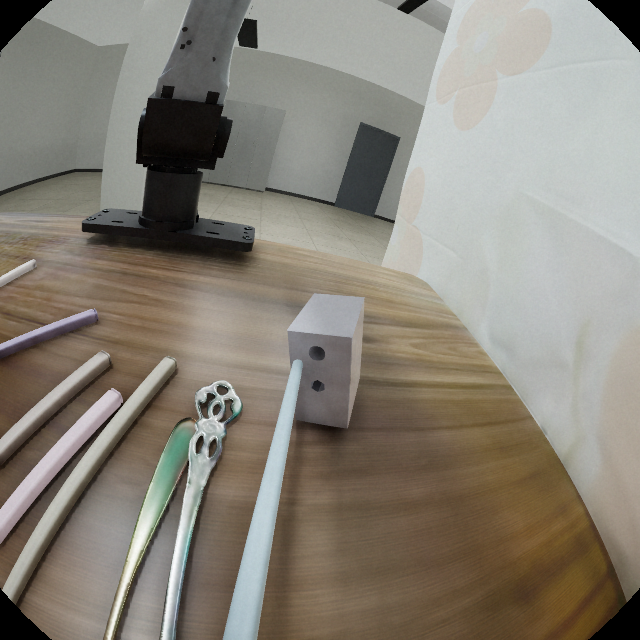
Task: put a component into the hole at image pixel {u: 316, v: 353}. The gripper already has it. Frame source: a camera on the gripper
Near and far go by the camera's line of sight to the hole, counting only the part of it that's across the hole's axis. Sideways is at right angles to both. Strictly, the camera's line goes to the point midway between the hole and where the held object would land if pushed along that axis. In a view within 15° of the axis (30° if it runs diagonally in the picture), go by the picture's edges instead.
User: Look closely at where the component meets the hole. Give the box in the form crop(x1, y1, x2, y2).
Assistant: crop(250, 320, 350, 420)
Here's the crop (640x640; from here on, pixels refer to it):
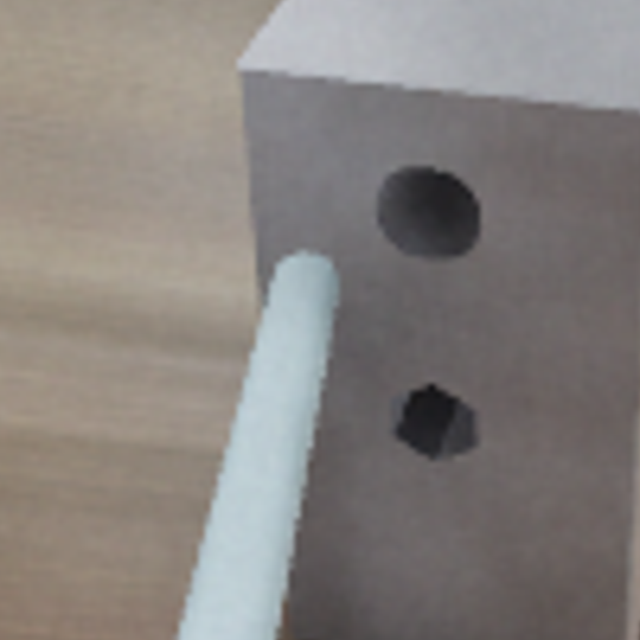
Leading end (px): [308, 273]
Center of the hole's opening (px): [427, 214]
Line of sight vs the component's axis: 34°
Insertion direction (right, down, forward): [0.25, -0.44, 0.86]
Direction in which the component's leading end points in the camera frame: [0.06, -0.42, 0.91]
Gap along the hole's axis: 4.6 mm
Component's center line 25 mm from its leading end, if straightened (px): [165, 529]
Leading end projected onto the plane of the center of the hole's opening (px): [330, 234]
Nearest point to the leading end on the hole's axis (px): [408, 253]
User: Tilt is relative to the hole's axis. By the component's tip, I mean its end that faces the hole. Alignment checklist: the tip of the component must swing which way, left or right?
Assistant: right
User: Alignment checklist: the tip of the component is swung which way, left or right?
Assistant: left
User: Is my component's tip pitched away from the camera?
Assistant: Yes.
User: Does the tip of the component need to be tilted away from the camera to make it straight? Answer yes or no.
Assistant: no
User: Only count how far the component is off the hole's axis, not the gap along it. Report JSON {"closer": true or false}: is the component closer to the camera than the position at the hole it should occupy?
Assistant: {"closer": false}
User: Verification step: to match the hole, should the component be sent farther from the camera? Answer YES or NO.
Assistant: NO
